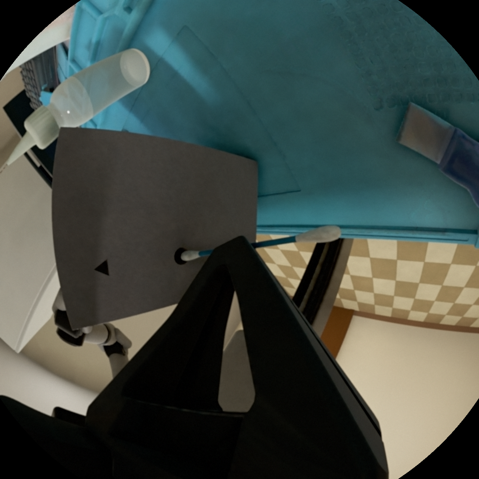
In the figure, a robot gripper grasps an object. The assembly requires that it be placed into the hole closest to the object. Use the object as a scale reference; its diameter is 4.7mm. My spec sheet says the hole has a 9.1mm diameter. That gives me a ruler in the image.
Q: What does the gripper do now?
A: Tilt the object's tail end 16° down in the image, pivoting on its leading end. Then guide it straight in.
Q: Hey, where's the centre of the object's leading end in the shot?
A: [182, 256]
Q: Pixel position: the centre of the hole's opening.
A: [181, 256]
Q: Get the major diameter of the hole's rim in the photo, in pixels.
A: 18
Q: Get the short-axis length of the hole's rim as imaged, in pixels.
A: 15
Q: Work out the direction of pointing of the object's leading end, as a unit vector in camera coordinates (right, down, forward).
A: [-0.78, 0.15, 0.61]
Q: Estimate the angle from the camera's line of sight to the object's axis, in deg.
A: 35
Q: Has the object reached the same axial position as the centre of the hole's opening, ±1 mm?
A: yes
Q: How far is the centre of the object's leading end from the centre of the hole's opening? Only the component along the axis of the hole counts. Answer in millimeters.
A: 0.3 mm
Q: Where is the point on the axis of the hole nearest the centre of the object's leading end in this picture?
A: [182, 256]
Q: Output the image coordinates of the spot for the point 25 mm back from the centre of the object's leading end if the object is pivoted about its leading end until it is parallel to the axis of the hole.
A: [212, 267]
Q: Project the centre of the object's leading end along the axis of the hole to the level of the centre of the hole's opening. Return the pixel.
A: [182, 256]
